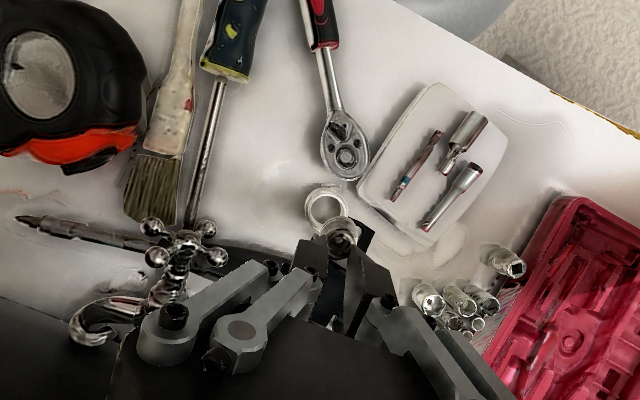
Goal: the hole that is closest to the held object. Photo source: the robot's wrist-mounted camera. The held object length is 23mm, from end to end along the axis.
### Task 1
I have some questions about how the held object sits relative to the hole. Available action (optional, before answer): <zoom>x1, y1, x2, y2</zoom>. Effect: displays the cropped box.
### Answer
<zoom>270, 160, 380, 270</zoom>
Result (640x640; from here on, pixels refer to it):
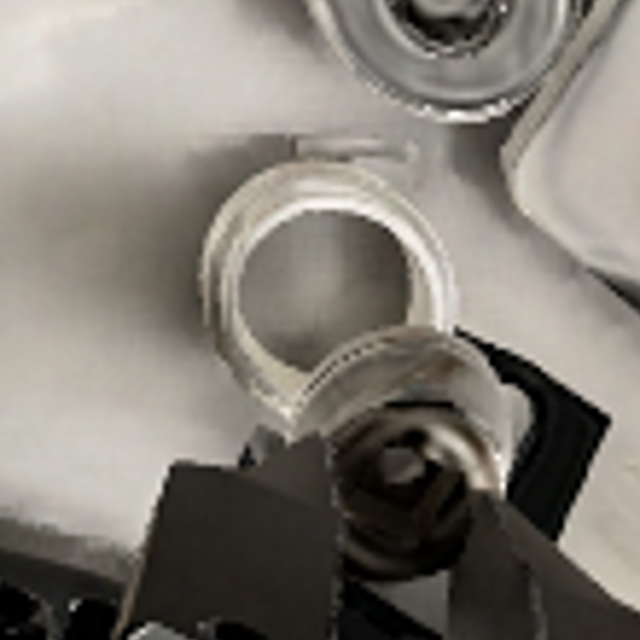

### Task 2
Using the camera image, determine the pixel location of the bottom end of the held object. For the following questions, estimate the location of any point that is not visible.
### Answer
(394, 420)

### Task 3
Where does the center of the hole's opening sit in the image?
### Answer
(332, 308)

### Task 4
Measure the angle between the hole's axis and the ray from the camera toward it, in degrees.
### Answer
10 degrees

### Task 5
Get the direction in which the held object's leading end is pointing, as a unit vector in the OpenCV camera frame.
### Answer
[0.00, -0.13, 0.99]

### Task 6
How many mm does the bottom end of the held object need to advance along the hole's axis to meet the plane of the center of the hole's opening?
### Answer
Hard to tell from nearly end-on: probably 21 to 45 mm. A side view would settle it.

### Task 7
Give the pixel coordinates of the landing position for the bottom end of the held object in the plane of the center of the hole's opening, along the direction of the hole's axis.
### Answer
(364, 377)

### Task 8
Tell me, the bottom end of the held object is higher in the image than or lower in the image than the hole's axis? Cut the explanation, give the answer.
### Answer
Lower

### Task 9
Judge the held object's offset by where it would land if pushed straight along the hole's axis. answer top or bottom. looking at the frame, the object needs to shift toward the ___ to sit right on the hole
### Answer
top

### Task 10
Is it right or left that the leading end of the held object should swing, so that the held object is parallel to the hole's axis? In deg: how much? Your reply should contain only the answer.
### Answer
Left, 5 degrees

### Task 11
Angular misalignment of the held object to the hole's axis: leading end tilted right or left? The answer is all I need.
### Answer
Right

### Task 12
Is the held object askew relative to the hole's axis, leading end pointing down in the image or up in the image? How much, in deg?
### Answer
Up, 2 degrees

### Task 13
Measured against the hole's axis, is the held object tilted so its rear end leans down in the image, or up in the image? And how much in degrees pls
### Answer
Down, 2 degrees

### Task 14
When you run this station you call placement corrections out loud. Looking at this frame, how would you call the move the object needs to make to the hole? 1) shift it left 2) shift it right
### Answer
1

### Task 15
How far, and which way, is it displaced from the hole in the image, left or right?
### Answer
3.4 mm right
